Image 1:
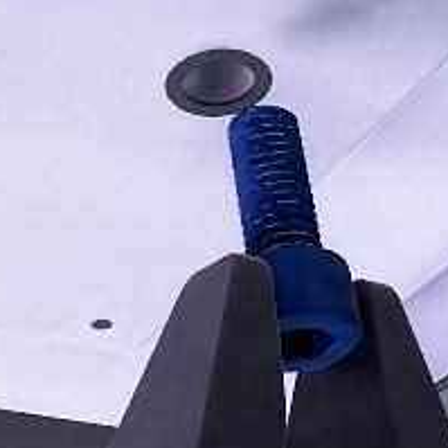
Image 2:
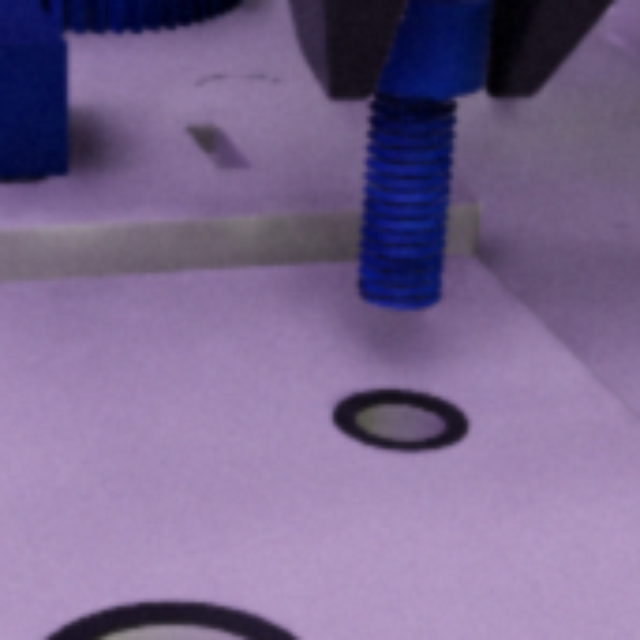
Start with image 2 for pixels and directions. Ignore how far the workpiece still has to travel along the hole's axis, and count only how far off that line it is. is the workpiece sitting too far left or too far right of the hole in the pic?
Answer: too far left
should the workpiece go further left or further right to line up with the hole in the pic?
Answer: further right
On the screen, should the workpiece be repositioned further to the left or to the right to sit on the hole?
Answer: It should be repositioned further to the right.
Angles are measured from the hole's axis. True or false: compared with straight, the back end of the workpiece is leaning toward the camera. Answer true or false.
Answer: false
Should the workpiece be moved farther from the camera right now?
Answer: No
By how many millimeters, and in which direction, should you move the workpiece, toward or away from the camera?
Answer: 6.1 mm toward the camera
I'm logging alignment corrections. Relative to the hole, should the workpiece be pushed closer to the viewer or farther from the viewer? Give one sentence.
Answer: It should be pushed closer to the viewer.
